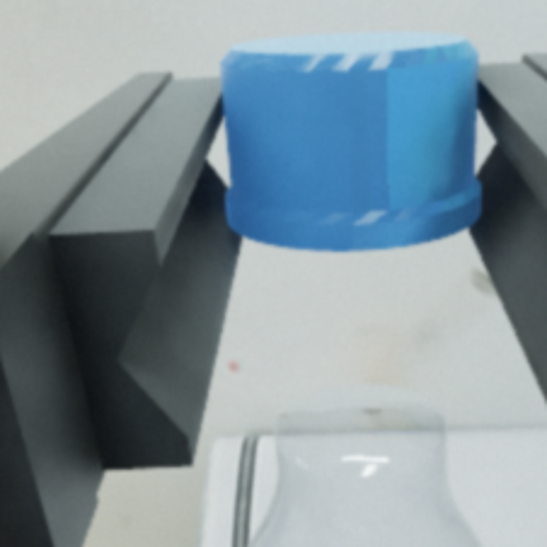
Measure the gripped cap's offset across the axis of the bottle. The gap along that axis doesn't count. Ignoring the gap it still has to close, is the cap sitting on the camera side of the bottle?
Yes
